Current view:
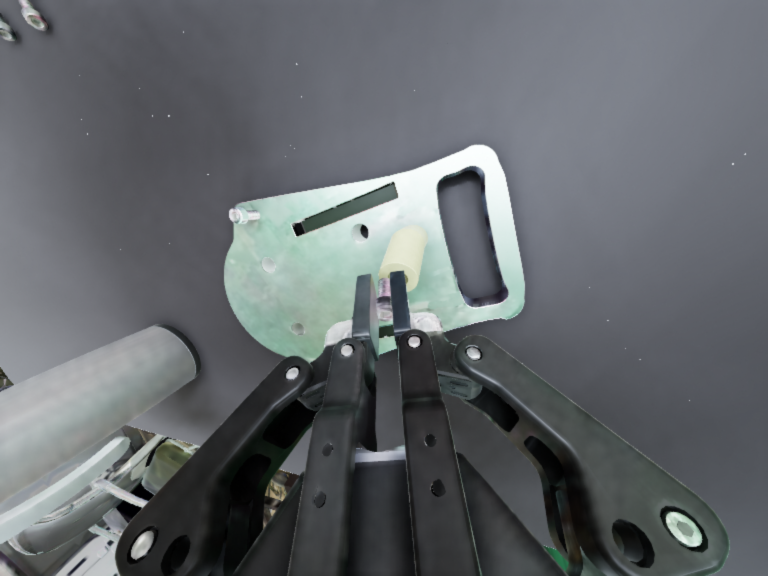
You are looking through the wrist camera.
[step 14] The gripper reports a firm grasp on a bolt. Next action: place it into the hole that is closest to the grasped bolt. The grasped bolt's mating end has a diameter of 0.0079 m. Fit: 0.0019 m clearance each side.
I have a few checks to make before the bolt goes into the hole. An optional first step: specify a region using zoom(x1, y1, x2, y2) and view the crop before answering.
zoom(330, 250, 430, 350)
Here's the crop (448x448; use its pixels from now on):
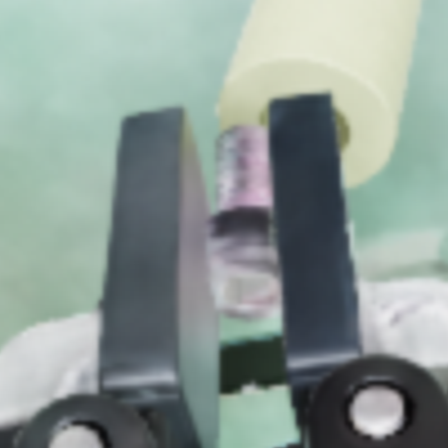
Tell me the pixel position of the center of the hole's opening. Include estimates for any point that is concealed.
[304, 128]
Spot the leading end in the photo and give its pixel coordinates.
[246, 146]
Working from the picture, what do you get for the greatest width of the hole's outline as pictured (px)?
93
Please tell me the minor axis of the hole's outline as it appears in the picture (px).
66
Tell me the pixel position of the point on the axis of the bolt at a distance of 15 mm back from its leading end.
[249, 233]
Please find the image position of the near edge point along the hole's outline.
[315, 96]
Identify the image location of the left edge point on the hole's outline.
[259, 115]
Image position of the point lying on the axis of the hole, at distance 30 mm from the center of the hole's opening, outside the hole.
[252, 317]
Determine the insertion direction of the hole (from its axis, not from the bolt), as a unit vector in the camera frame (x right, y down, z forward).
[0.23, -0.70, 0.68]
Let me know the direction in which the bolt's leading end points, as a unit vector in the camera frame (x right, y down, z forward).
[-0.02, -0.70, 0.71]
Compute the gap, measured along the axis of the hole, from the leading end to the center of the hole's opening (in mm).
2.1
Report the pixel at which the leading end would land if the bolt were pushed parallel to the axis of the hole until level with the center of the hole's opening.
[249, 135]
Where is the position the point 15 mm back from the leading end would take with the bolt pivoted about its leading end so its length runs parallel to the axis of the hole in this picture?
[218, 233]
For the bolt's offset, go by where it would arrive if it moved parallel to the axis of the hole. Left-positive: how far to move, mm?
-6.4 mm
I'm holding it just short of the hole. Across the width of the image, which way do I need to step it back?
To the right.
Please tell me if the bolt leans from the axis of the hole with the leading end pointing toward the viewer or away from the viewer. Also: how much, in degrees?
4 degrees away
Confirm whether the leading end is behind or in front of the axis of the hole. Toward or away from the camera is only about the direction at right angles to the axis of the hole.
Behind
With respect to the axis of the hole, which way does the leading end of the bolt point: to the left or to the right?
Left
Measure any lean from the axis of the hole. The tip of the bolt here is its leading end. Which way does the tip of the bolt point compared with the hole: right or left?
Left
